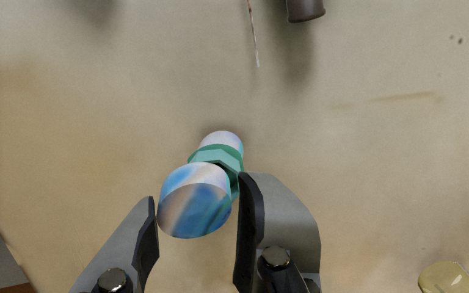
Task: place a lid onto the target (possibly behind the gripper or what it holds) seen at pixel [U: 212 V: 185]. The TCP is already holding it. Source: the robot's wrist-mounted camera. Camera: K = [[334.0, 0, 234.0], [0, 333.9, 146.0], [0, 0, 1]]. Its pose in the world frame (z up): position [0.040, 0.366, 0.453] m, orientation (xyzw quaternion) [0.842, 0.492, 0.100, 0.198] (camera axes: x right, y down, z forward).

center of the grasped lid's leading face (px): [195, 190]
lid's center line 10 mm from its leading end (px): [195, 206]
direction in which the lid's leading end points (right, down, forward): [-0.11, -0.58, 0.81]
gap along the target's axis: 4.6 mm
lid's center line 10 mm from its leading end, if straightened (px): [192, 203]
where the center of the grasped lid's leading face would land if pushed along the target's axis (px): [196, 184]
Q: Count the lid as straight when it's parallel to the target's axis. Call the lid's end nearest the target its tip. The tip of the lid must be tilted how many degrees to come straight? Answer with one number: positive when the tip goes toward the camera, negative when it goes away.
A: -8°
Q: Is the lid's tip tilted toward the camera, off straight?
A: Yes.
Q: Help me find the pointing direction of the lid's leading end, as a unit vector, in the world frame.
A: [-0.21, -0.03, -0.98]
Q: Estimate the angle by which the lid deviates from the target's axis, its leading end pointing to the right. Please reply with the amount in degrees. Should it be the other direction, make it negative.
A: -10
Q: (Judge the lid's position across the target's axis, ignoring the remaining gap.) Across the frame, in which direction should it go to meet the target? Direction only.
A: right
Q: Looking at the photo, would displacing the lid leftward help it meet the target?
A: No
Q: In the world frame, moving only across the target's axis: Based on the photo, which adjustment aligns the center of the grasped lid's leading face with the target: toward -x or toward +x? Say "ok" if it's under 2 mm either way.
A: +x
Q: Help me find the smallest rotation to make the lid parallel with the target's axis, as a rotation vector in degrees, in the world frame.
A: [2, -12, 0]
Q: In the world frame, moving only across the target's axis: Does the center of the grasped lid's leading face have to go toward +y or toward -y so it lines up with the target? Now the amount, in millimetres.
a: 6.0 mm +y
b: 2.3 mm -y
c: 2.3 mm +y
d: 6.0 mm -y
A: a
